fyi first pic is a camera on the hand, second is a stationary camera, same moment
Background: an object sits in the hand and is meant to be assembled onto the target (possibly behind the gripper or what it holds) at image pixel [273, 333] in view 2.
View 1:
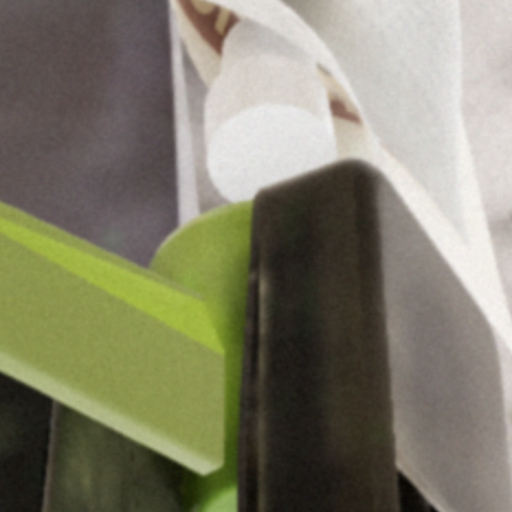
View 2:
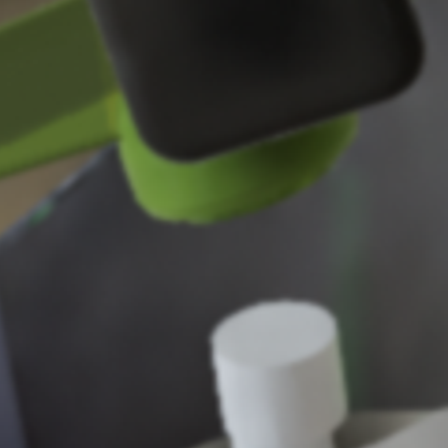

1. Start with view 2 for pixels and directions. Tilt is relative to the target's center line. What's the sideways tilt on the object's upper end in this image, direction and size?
Left, 13.7°
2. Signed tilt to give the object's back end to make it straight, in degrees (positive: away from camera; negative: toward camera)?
-10.2°
